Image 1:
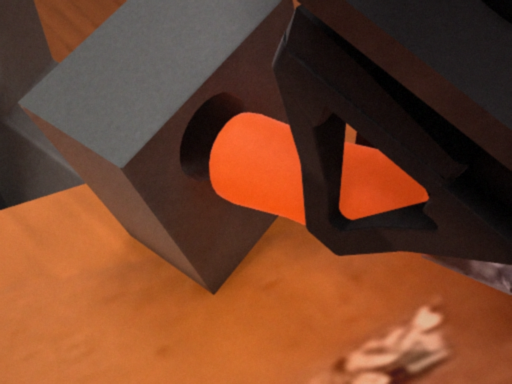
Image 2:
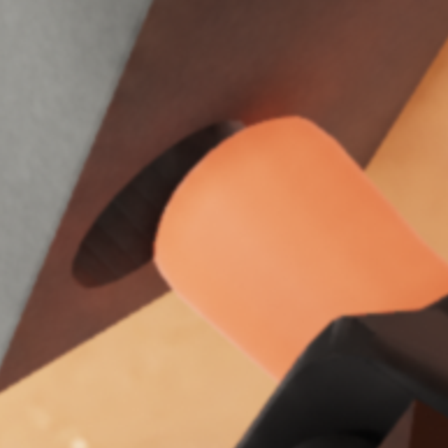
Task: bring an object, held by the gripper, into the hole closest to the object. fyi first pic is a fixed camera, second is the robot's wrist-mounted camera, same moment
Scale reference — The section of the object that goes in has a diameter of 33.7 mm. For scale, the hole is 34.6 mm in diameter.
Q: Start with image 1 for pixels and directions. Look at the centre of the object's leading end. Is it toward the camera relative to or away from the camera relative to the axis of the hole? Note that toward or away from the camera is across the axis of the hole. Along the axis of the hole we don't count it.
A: away
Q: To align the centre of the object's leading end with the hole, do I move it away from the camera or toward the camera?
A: toward
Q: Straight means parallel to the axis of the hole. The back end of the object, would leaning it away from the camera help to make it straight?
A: Yes
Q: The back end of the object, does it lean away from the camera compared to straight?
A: No
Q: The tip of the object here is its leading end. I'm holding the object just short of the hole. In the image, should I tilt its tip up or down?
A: Up
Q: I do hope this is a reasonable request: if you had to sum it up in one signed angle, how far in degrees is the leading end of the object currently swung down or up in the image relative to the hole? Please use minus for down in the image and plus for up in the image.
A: -8°
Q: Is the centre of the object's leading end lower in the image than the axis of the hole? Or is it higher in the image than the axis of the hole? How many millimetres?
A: lower, 2.1 mm
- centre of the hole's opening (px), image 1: (215, 138)
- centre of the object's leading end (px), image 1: (234, 154)
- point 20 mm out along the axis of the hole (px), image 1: (256, 160)
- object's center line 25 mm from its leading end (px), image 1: (289, 172)
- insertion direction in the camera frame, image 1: [-0.75, -0.43, 0.50]
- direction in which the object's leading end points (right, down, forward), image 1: [-0.79, -0.28, 0.55]
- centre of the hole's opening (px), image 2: (163, 205)
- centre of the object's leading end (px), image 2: (230, 190)
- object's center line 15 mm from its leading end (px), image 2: (293, 253)
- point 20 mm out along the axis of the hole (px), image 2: (252, 296)
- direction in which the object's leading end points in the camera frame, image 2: [-0.69, -0.63, 0.34]
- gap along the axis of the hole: 4.1 mm
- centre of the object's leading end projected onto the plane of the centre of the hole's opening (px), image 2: (213, 173)
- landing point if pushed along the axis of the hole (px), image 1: (226, 150)
